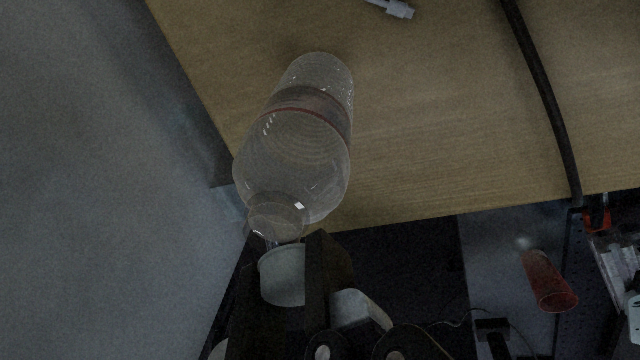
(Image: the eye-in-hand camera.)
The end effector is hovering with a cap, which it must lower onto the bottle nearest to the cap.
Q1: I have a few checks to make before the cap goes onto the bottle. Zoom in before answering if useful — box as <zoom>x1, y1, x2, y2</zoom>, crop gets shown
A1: <zoom>190, 120, 380, 310</zoom>
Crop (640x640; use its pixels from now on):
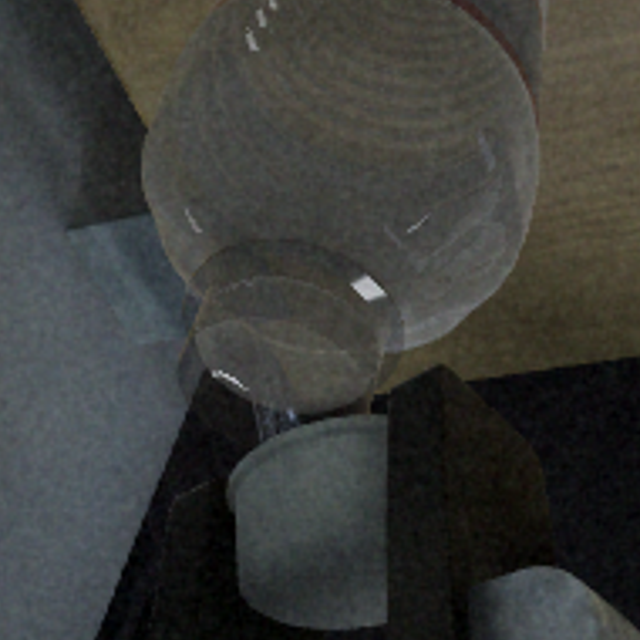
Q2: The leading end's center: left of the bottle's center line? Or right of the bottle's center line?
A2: right
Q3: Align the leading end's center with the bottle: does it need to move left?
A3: yes
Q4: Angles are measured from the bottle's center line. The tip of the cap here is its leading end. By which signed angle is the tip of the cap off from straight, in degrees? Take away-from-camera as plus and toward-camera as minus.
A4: -6°
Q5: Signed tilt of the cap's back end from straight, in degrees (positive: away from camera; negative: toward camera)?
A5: +6°
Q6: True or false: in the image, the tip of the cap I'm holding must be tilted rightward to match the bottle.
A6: True
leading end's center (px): (352, 481)
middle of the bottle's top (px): (287, 348)
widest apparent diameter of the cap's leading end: 247 px
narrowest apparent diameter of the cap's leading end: 122 px
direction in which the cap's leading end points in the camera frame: [-0.14, -0.72, 0.68]
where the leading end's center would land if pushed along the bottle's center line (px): (379, 358)
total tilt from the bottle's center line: 17°
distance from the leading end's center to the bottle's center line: 12.4 mm
